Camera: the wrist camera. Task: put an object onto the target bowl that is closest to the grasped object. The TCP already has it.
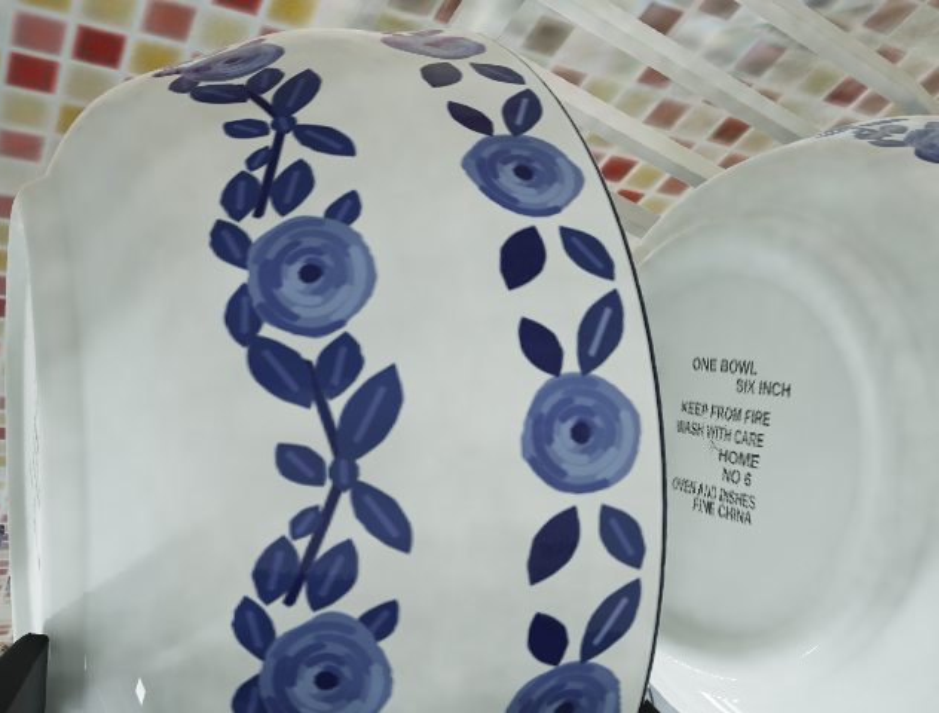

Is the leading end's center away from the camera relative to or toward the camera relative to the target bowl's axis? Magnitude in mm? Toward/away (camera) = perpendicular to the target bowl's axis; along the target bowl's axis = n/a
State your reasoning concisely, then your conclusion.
Leading end at (408, 444), target bowl at (701, 445)
Gap along the axis ≈ 51.8 mm
Pushed straight on, it lands at (616, 452)
Its miss has a component of 84.2 px away from the camera
Scale that way ≈ 3.21 px/mm
Offset = 84.2 / 3.21 = 26.2 mm
Answer: Away, 26.2 mm
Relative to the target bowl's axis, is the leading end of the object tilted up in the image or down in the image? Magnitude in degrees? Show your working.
Leading end at (408, 444)
50 mm back along its center line: (140, 462)
If it were straight, that would be at (142, 433)
The difference has a component of 29.5 px down in the image
At about 5.95 px/mm, that's 29.5 / 5.95 = 5.0 mm
Its tail end leans asin(5.0 / 50) = 6° that way, so its leading end points up in the image
Answer: Up, 6°
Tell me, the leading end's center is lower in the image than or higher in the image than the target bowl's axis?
Lower
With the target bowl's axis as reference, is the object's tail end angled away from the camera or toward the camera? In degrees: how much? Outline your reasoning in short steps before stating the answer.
Leading end at (408, 444)
50 mm back along its center line: (140, 462)
If it were straight, that would be at (142, 433)
The difference has a component of 1.4 px away from the camera
At about 1.19 px/mm, that's 1.4 / 1.19 = 1.2 mm
Its tail end leans asin(1.2 / 50) = 1° that way, so its leading end points toward the camera
Answer: Away, 1°
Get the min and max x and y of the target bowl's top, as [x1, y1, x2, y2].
[566, 218, 907, 685]
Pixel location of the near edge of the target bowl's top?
(909, 453)
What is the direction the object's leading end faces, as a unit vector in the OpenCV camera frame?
[0.88, -0.02, 0.48]
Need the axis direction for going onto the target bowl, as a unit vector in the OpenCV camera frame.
[0.87, 0.08, 0.49]
